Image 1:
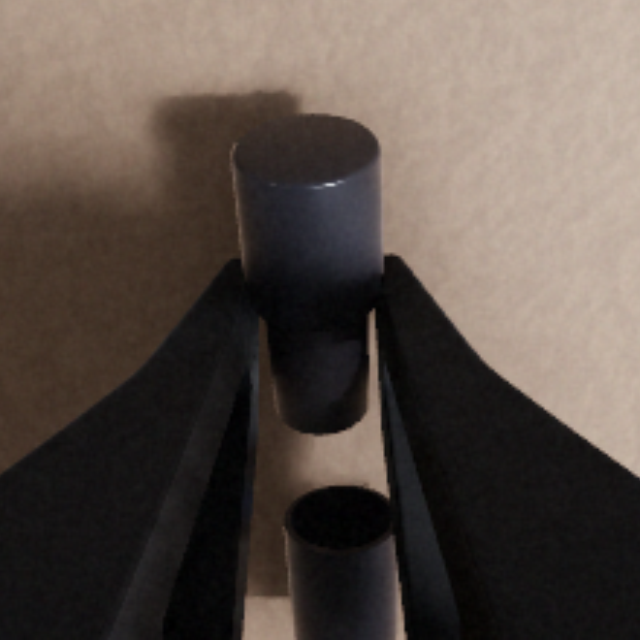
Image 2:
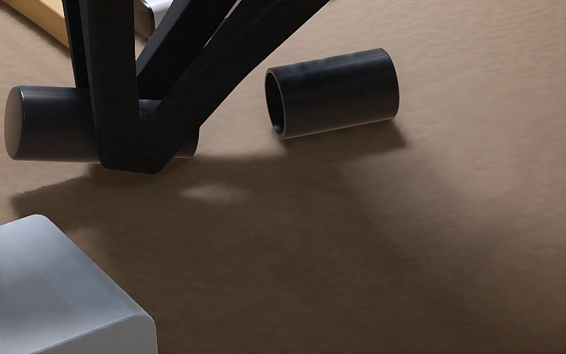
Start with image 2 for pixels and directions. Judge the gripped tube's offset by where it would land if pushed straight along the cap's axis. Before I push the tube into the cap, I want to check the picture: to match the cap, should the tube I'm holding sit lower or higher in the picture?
higher

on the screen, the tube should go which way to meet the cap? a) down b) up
b

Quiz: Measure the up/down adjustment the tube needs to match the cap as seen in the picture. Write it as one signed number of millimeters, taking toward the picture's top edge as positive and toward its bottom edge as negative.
+2.4 mm

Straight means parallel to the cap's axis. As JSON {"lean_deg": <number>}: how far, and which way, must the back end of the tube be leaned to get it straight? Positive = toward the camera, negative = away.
{"lean_deg": -8}

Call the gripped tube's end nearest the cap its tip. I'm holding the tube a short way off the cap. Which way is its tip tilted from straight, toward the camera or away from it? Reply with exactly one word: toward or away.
away

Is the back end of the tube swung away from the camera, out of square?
No

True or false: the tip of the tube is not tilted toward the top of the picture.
True

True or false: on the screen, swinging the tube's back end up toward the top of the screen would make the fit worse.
True

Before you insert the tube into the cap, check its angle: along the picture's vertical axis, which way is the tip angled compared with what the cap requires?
Down

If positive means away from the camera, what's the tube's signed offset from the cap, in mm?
-1.0 mm
